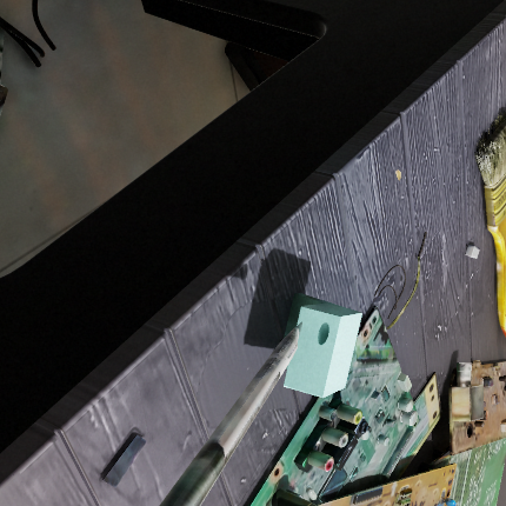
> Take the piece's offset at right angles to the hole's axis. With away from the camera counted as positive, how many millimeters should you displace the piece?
-5.8 mm
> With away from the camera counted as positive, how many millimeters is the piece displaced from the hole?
5.8 mm
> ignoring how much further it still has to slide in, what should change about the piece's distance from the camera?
make it closer
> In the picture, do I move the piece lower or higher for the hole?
Move it lower in the picture.
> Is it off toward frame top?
Yes
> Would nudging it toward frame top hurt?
Yes
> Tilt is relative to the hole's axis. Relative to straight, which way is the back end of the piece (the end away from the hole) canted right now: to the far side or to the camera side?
Camera side
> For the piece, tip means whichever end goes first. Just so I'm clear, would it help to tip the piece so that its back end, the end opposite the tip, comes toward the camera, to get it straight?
No
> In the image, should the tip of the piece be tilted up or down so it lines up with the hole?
down
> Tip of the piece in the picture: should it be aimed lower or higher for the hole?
lower
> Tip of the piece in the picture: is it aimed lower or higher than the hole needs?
higher
